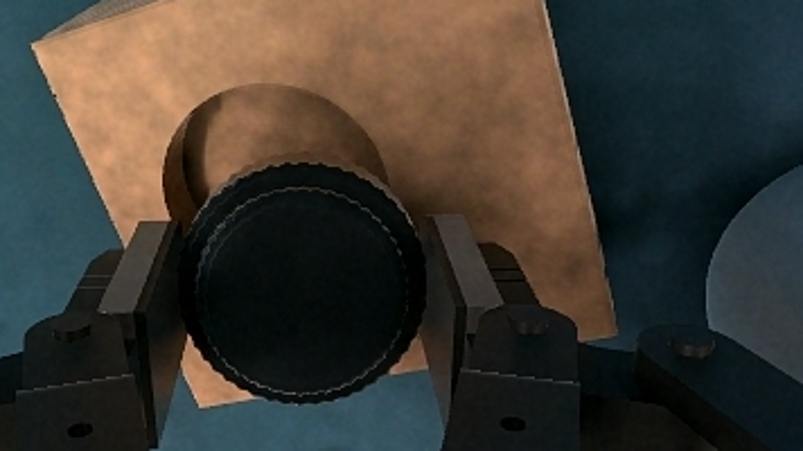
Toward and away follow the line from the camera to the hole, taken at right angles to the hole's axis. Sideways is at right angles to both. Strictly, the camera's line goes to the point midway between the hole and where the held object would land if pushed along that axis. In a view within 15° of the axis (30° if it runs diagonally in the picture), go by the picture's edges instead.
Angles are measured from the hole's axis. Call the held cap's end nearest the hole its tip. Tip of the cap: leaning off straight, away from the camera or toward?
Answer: Away
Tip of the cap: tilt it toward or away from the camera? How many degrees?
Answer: Toward, 18°
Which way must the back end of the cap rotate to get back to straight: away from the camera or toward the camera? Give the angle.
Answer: Away from the camera, 18°
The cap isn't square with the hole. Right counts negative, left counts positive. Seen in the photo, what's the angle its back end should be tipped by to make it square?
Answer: 4°
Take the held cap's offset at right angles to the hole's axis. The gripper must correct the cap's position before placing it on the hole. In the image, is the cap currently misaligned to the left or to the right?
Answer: To the right
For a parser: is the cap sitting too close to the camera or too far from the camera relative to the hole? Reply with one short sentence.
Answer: It is too far from the camera.
